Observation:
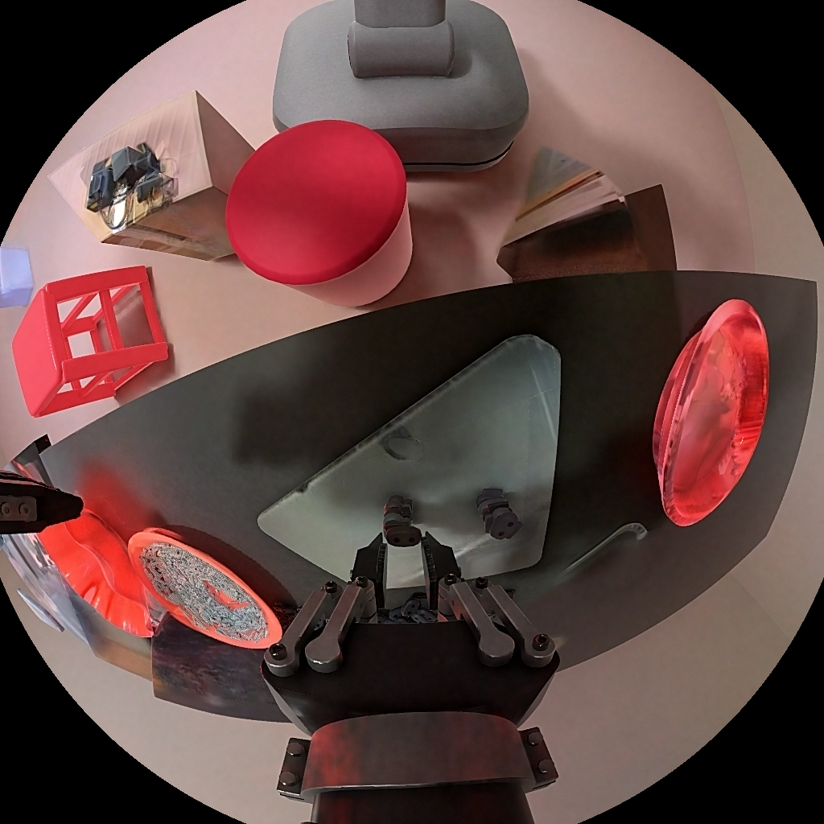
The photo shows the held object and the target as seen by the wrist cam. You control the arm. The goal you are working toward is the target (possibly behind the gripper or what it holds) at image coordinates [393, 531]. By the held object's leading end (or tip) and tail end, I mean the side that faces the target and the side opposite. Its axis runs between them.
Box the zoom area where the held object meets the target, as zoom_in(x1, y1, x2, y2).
zoom_in(360, 470, 460, 570)
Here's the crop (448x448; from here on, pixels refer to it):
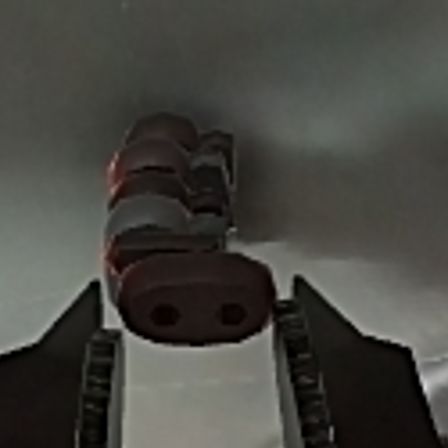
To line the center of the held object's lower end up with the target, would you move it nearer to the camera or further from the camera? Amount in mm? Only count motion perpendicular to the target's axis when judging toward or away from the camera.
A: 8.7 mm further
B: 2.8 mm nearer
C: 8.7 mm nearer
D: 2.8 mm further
D
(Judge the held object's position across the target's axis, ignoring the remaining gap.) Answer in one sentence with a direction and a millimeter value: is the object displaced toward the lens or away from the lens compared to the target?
It is displaced 2.8 mm toward the lens.
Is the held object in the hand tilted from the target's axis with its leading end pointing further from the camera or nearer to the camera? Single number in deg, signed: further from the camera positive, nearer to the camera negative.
+1
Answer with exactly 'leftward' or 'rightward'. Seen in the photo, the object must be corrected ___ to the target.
leftward
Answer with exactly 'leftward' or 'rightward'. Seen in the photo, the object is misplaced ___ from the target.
rightward
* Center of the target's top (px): (149, 275)
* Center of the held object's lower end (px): (196, 281)
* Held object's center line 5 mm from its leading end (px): (197, 304)
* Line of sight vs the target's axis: 41 degrees
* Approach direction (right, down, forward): [-0.04, -0.32, 0.95]
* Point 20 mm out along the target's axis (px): (148, 371)
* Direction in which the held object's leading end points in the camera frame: [-0.06, -0.31, 0.95]
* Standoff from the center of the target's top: 4.7 mm
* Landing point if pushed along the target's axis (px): (195, 260)
